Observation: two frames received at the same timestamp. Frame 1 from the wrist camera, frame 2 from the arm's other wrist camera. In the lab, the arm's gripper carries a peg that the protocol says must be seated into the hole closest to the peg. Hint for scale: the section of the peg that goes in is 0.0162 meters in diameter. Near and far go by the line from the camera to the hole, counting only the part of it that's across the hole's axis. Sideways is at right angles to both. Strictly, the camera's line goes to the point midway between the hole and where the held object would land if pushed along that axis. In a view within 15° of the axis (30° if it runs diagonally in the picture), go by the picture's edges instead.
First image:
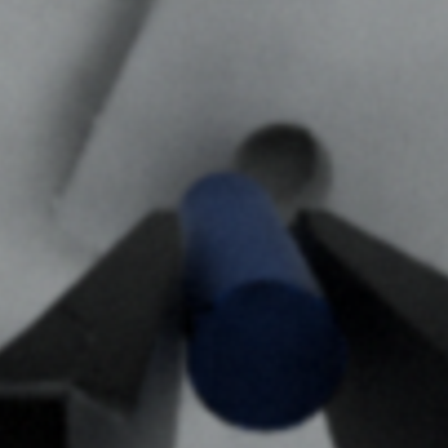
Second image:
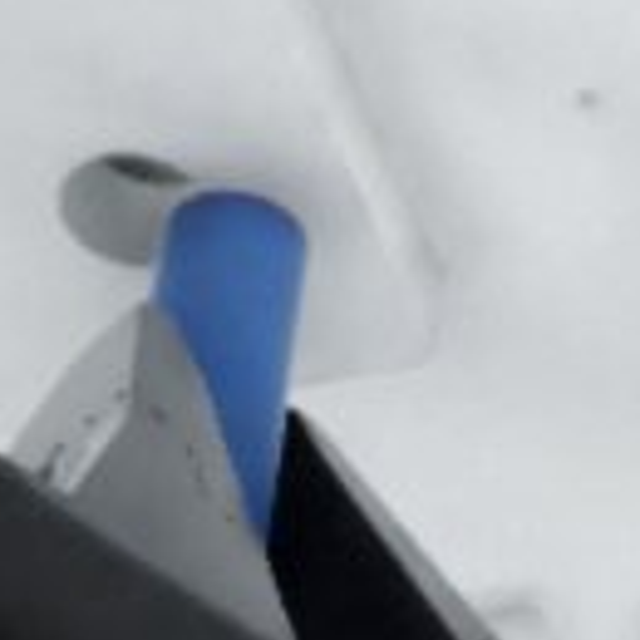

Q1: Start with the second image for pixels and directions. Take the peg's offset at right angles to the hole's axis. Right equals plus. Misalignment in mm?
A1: 11 mm

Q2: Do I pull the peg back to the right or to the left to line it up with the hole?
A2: left
